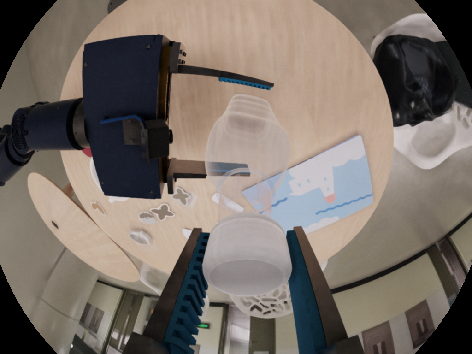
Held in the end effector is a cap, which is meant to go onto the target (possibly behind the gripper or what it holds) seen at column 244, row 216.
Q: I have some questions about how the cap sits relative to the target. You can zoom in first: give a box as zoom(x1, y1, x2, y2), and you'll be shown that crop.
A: zoom(180, 160, 330, 310)
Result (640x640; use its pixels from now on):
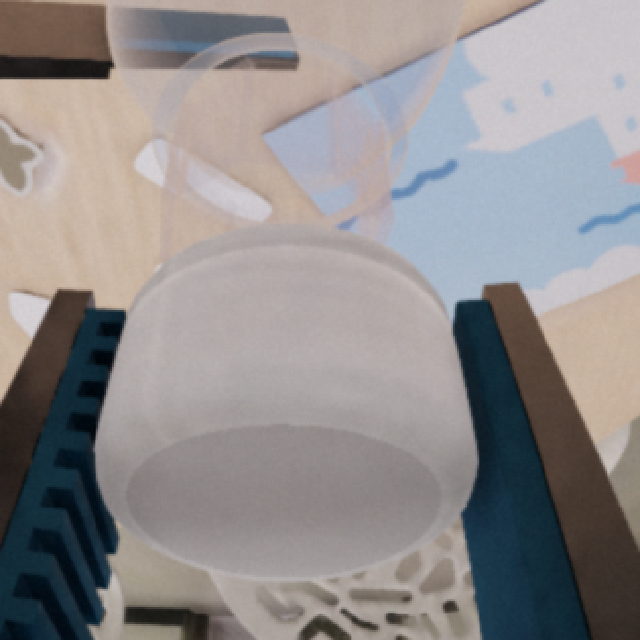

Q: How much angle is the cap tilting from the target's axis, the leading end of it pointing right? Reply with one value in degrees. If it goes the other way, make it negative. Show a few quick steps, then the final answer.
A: Leading end at (287, 334)
20 mm back along its center line: (283, 497)
If it were straight, that would be at (281, 511)
The difference has a component of 1.7 px right
At about 11.73 px/mm, that's 1.7 / 11.73 = 0.1 mm
Its back end leans asin(0.1 / 20) = 0° that way
=> 0

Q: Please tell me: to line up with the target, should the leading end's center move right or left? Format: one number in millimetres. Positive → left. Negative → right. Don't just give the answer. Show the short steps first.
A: Leading end at (287, 334), target at (273, 242)
Gap along the axis ≈ 11.7 mm
Pushed straight on, it lands at (290, 252)
Its miss has a component of 17.4 px right
Scale that way ≈ 8.81 px/mm
Offset = 17.4 / 8.81 = 2.0 mm
=> 2.0

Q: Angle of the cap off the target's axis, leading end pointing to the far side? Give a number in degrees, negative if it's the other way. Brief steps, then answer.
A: If it were straight, the cap would be seen about 54° from end-on
It's seen about 46° from end-on
Its back end leans 54 - 46 = 8° to the near side, so its leading end points to the far side
=> 8

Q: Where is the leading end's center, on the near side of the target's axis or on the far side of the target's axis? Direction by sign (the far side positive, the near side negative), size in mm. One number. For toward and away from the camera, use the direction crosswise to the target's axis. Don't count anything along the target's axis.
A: 1.6

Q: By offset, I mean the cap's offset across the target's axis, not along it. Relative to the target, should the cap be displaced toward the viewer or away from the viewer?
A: Toward the viewer
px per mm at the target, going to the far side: 6.0
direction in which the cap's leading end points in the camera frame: [0.06, -0.43, 0.90]
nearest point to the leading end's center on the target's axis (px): (269, 324)
